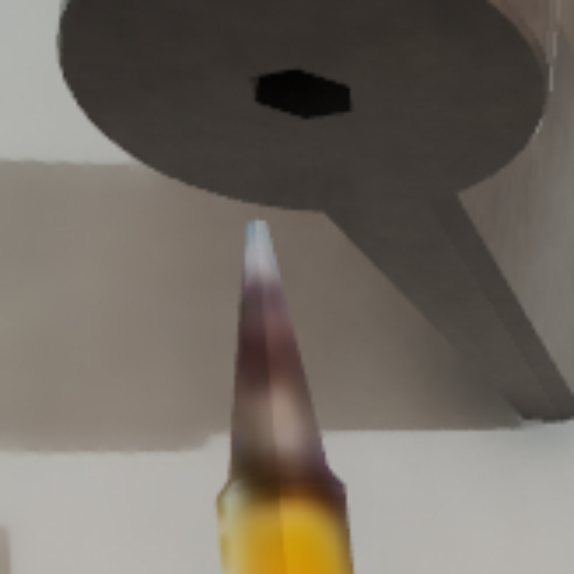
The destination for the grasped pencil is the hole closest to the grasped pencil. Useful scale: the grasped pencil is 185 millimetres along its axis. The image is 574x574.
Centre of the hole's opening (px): (301, 94)
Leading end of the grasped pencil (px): (255, 224)
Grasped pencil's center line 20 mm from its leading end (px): (277, 455)
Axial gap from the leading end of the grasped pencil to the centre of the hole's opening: 10.7 mm
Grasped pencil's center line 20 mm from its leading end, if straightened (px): (229, 470)
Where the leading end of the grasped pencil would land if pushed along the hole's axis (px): (269, 94)
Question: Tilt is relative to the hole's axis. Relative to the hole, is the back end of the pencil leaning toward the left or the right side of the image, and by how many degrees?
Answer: Toward the right side, 10 degrees
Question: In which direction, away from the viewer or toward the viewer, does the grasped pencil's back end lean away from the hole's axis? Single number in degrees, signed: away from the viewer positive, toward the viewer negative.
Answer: -9
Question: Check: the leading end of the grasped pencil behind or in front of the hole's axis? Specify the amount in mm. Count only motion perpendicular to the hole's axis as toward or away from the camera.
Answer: Behind, 0.6 mm
